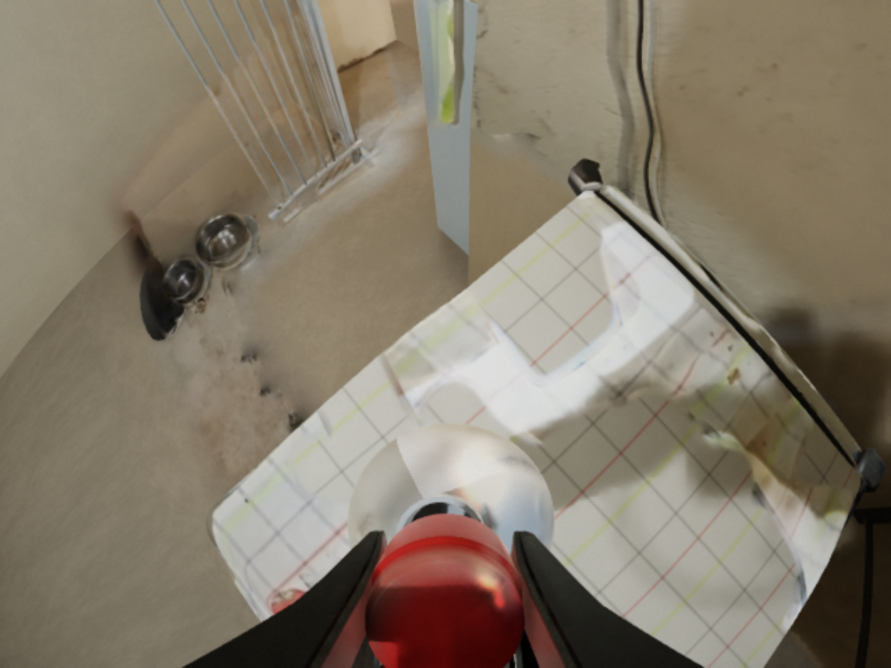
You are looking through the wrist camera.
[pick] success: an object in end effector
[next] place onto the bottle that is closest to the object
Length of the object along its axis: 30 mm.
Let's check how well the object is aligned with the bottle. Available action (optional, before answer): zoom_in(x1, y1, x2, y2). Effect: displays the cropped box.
zoom_in(330, 370, 590, 630)
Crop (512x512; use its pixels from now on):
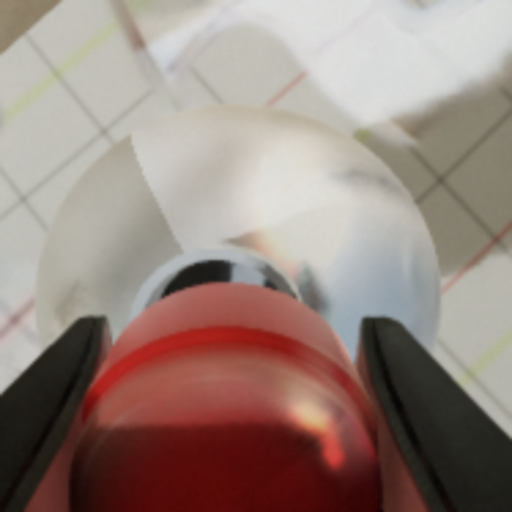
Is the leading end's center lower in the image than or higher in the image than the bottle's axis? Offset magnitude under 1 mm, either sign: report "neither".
lower
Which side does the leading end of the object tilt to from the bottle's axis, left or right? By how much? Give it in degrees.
3° left
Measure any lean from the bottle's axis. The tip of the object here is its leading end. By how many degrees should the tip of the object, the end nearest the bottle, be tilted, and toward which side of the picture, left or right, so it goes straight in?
3° to the right
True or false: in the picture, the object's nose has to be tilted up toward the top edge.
False
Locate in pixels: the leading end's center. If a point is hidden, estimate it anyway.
(229, 399)
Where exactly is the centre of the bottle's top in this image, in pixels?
(216, 334)
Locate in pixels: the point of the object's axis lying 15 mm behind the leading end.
(227, 448)
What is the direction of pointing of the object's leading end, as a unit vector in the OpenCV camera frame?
[0.01, 0.20, 0.98]
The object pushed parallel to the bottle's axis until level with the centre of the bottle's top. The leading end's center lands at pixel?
(236, 379)
